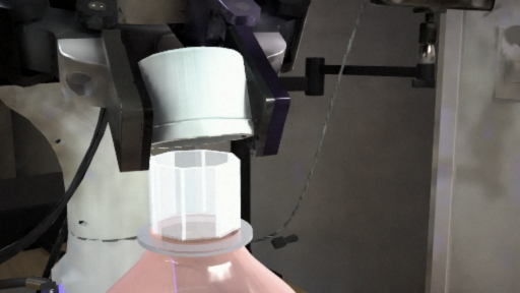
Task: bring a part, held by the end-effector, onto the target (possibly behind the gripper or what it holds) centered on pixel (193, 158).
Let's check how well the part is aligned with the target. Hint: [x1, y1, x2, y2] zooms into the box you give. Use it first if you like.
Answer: [150, 10, 330, 190]
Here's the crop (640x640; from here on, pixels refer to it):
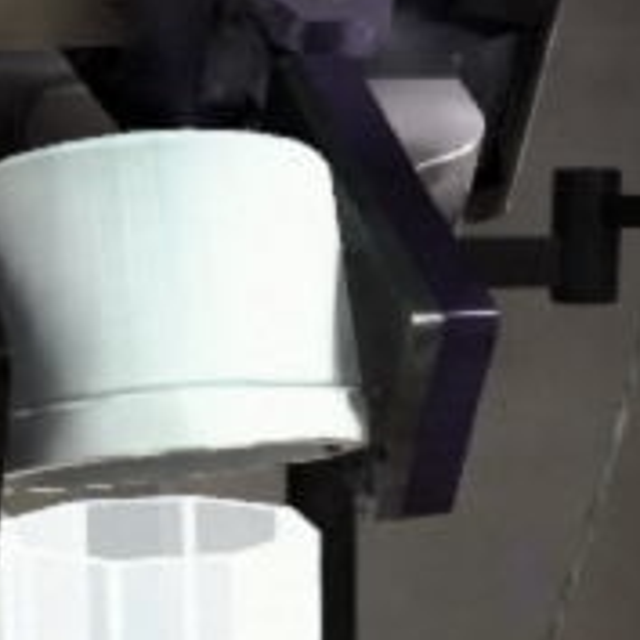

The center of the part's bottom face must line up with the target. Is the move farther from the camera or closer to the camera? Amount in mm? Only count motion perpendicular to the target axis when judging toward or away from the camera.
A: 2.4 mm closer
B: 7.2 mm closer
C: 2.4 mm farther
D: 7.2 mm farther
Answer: C

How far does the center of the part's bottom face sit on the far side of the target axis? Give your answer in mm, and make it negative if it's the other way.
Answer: -2.4

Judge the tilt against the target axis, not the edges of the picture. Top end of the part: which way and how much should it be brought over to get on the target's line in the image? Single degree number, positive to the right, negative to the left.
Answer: 5°

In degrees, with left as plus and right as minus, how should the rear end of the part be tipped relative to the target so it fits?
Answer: -5°

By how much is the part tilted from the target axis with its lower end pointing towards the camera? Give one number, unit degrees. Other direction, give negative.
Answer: 15

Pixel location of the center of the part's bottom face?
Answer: (170, 470)

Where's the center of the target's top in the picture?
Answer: (152, 526)

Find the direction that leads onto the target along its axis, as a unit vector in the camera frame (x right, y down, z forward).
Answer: [0.00, 0.98, 0.17]

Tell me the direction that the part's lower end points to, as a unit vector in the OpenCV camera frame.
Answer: [0.12, 0.99, -0.07]

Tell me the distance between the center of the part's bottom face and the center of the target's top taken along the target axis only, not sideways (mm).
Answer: 4.8 mm

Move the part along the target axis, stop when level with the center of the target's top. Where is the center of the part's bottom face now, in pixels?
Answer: (171, 531)

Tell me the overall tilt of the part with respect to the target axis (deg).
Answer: 16°
